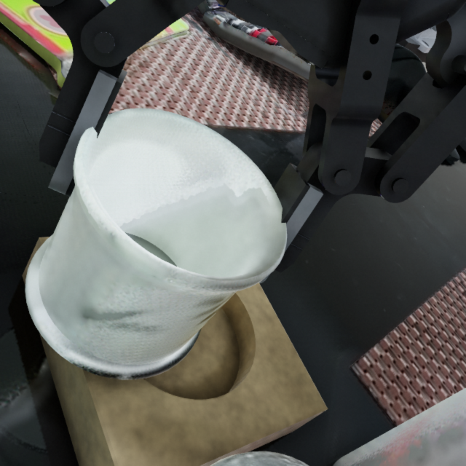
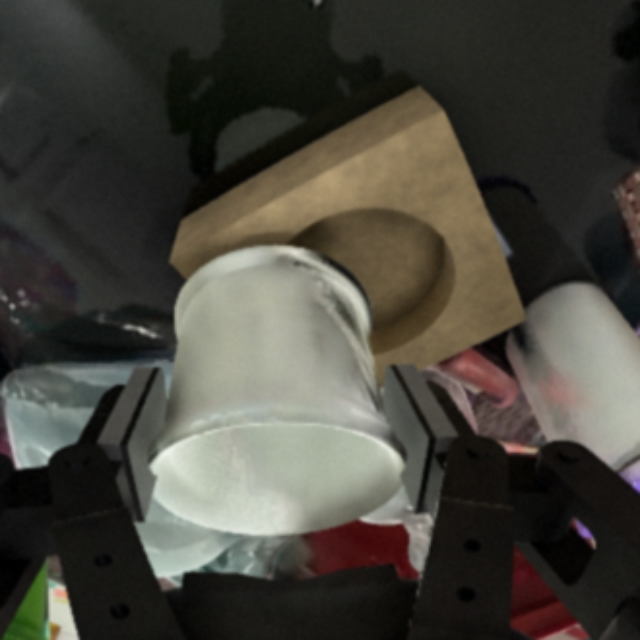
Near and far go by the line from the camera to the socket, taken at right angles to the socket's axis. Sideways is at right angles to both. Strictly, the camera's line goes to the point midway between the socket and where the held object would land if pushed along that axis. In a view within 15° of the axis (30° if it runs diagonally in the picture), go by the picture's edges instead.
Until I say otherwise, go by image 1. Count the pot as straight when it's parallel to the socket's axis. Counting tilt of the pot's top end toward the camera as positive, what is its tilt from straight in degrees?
2°

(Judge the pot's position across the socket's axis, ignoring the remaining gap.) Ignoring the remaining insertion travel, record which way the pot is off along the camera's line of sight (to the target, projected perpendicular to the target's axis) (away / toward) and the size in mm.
Toward, 17.0 mm

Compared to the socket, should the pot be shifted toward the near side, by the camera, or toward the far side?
Toward the far side, 17.0 mm.

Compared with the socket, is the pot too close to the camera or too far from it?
Too close

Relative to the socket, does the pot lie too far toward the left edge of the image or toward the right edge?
It lies too far toward the left edge.

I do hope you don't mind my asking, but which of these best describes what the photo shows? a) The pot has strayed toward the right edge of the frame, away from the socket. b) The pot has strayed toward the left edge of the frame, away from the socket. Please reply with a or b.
b

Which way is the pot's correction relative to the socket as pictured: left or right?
Right
